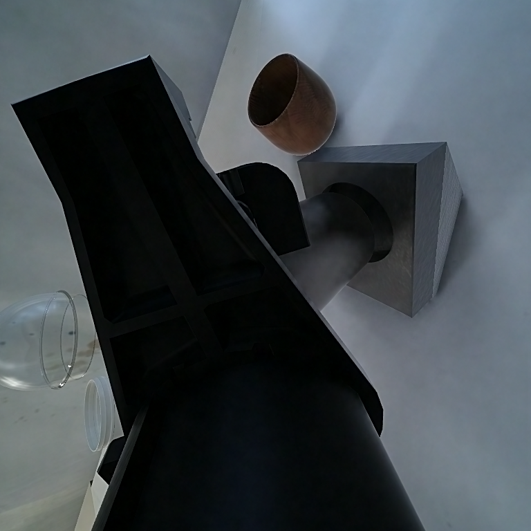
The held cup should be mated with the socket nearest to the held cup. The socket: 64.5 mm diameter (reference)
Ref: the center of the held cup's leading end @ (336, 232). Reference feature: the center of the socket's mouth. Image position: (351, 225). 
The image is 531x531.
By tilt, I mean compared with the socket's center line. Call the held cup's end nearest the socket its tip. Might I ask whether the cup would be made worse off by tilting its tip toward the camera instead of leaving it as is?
No
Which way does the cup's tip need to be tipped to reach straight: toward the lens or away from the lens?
Toward the lens, by 10°.
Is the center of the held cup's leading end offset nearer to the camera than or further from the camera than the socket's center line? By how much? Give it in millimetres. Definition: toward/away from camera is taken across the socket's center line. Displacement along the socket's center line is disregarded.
further, 8.4 mm
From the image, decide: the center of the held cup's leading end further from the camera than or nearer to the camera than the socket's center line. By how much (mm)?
further, 8.4 mm
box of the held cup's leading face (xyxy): [305, 191, 376, 269]
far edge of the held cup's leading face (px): (314, 248)
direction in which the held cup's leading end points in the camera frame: [0.75, -0.46, 0.47]
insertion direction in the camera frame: [0.78, -0.55, 0.31]
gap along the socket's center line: 7.9 mm
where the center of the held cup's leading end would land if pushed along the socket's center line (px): (343, 227)
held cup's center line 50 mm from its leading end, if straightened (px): (286, 270)
